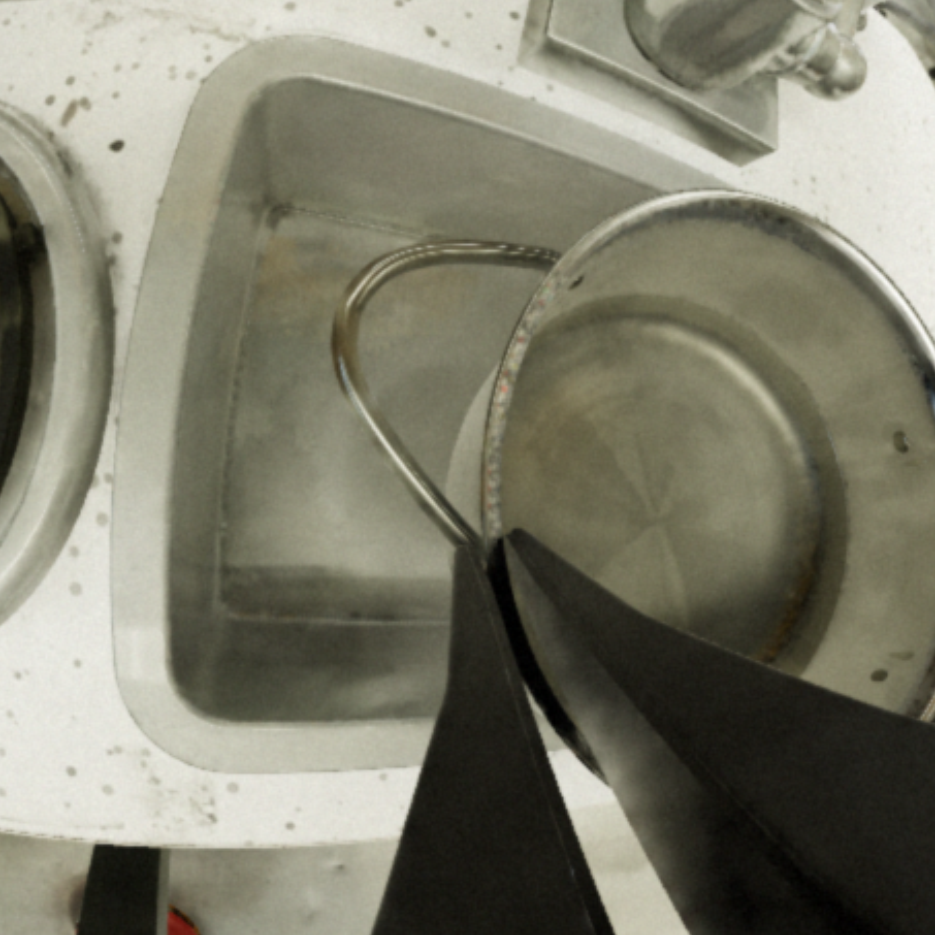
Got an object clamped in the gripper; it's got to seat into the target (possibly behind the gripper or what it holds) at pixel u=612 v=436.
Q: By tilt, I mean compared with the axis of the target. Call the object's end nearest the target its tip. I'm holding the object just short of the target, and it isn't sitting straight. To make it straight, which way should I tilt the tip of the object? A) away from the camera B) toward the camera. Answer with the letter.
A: B
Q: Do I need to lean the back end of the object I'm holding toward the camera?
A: No.
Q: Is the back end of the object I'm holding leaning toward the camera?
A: Yes.
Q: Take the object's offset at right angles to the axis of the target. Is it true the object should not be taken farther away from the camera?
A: Yes
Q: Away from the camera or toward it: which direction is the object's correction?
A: Toward the camera.
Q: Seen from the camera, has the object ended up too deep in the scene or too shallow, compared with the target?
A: Too deep
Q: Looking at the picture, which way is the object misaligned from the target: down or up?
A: Down
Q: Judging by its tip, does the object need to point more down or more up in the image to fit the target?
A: up
